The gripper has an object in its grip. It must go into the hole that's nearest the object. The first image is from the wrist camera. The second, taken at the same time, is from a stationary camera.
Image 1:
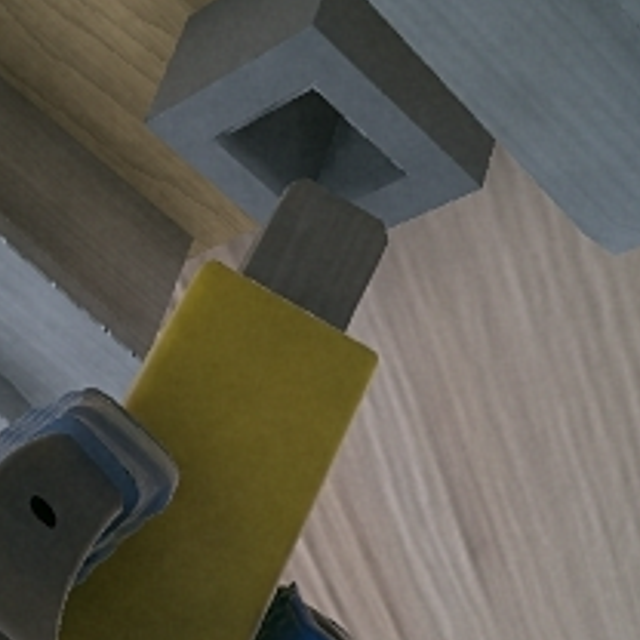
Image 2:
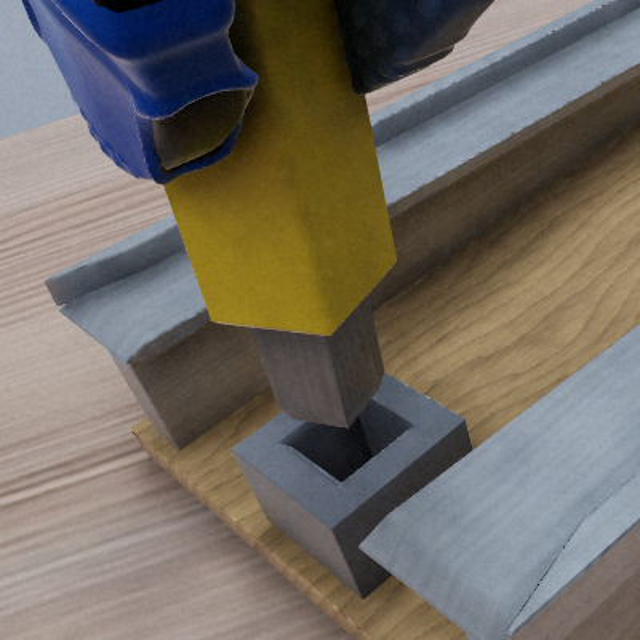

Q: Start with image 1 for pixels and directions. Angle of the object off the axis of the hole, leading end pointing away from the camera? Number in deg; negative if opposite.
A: 1.8
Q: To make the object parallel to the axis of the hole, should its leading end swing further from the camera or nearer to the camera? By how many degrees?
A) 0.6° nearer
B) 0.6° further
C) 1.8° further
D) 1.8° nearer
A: D
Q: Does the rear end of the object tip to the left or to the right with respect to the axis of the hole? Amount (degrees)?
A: left, 6.5°
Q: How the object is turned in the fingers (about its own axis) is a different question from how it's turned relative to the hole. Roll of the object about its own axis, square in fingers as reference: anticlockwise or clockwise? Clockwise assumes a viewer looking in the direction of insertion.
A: anticlockwise
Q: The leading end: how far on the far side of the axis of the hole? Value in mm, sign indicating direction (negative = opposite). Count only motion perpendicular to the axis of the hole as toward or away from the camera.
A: -3.1
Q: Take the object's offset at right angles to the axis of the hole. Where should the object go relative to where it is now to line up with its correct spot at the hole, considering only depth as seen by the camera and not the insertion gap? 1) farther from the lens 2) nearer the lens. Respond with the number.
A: 1
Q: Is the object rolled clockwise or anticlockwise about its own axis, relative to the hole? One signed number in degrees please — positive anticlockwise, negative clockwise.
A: 23.9
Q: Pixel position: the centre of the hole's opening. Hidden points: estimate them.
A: (308, 156)
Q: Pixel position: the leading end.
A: (328, 222)
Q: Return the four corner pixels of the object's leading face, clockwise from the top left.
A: (303, 169), (392, 220), (352, 273), (267, 225)
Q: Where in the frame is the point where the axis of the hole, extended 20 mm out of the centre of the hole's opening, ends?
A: (261, 293)
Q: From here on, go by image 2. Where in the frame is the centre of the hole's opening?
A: (345, 433)
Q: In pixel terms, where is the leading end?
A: (336, 405)
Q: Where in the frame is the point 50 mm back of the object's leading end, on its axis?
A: (240, 52)
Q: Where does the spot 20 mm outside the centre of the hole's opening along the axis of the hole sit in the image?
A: (307, 336)
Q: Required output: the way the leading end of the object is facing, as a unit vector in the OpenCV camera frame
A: [0.16, 0.76, 0.63]
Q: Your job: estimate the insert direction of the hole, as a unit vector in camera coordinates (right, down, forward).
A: [0.21, 0.68, 0.70]
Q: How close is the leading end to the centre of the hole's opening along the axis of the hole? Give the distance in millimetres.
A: 10.5 mm
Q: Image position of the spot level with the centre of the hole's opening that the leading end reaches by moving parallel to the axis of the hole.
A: (355, 454)
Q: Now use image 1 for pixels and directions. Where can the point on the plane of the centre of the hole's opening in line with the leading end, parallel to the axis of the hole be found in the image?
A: (352, 151)
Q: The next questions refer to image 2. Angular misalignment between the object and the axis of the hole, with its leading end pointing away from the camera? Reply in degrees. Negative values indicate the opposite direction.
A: -4.6
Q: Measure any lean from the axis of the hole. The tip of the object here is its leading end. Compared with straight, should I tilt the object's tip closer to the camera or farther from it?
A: Farther from the camera.
